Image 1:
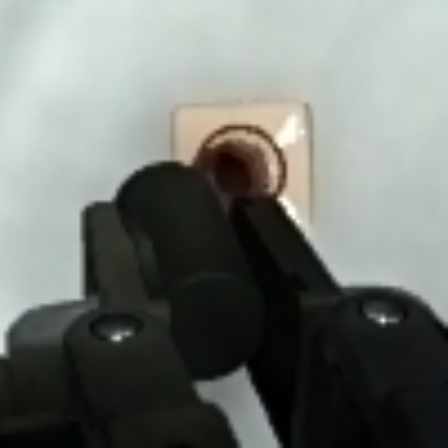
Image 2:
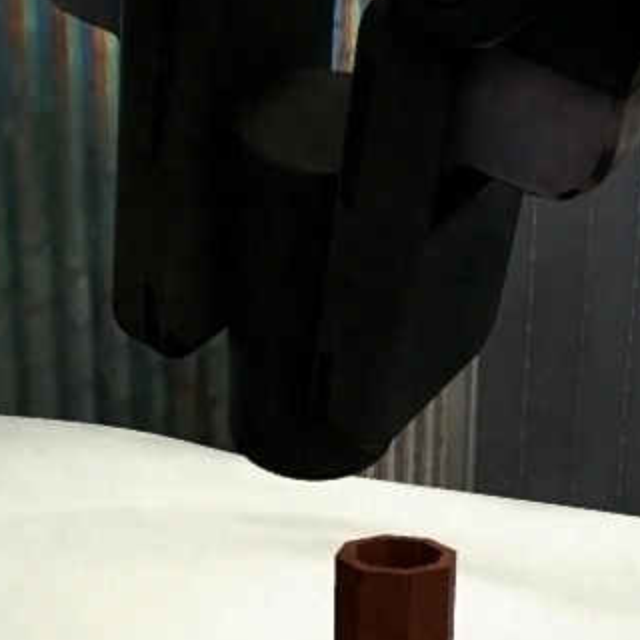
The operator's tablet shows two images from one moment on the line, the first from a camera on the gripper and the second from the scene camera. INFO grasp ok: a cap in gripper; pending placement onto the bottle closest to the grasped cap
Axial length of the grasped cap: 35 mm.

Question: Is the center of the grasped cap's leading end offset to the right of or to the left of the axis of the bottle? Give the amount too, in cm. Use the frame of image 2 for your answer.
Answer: left, 0.89 cm
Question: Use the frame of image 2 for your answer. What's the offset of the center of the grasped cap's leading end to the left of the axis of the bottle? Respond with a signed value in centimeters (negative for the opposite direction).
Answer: 0.89
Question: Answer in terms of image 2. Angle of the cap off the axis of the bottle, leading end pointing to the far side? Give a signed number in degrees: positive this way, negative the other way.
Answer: 29
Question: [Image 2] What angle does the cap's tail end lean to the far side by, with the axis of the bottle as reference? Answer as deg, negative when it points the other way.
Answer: -29
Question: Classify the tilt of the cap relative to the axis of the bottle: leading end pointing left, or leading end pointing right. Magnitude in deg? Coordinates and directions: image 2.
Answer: left, 3°
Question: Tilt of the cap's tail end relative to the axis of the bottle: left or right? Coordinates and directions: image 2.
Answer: right
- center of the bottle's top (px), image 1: (223, 180)
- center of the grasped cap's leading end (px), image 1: (164, 209)
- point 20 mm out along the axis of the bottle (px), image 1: (210, 186)
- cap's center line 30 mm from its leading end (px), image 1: (200, 312)
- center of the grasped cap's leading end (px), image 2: (311, 423)
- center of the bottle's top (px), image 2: (396, 553)
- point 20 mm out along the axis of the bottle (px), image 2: (401, 362)
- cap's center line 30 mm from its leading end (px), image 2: (327, 166)
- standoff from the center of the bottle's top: 1.34 cm
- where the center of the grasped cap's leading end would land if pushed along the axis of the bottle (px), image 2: (310, 550)
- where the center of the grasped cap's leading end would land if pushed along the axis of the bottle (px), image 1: (176, 203)
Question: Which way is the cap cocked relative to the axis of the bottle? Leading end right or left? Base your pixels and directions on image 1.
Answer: left
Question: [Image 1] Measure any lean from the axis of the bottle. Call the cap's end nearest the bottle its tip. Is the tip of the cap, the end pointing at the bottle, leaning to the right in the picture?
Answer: No
